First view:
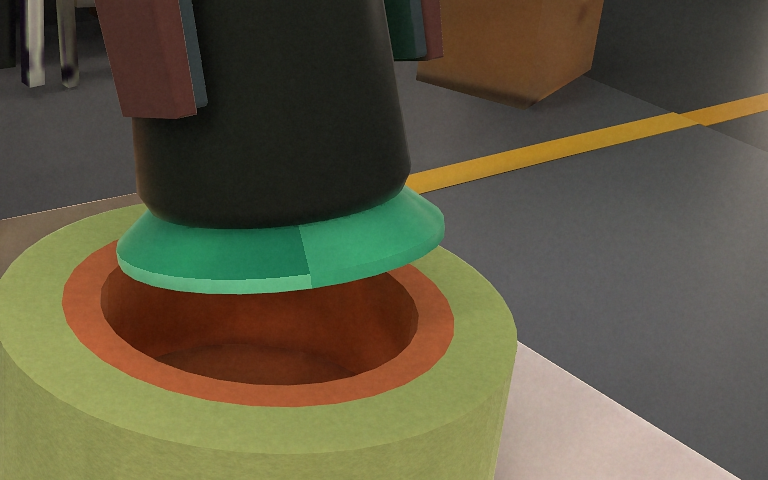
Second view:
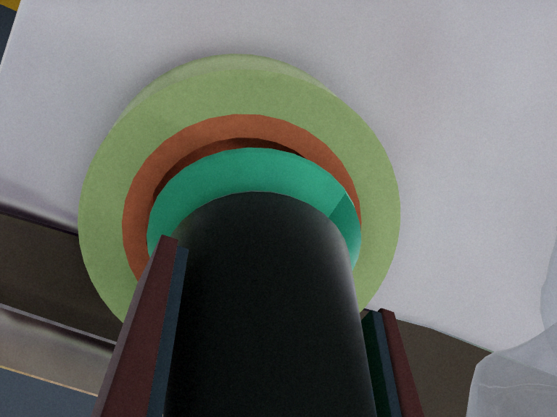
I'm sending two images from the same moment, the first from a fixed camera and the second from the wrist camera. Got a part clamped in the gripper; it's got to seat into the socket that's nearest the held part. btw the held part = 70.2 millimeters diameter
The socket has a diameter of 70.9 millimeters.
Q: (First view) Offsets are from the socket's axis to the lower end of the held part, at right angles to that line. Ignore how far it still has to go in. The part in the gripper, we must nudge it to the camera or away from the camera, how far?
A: Away from the camera, 4.2 mm.

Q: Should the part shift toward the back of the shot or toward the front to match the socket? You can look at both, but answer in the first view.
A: Toward the back

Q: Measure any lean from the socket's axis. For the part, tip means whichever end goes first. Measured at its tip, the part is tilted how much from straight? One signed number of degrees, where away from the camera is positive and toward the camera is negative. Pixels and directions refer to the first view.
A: -9°

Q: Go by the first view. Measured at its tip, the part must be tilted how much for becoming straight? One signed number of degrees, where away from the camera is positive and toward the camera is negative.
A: +9°

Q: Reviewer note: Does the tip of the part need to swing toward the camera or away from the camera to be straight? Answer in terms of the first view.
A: The tip needs to swing 9° away from the camera.

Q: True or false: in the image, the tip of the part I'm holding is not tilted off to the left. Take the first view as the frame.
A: True

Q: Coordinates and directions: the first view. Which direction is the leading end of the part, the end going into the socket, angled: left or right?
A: right

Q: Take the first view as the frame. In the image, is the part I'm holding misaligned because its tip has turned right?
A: Yes

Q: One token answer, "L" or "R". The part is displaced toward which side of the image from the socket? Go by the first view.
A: R

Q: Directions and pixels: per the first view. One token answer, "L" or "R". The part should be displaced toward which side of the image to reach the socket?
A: L

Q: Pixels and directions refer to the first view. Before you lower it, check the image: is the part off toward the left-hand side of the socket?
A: No
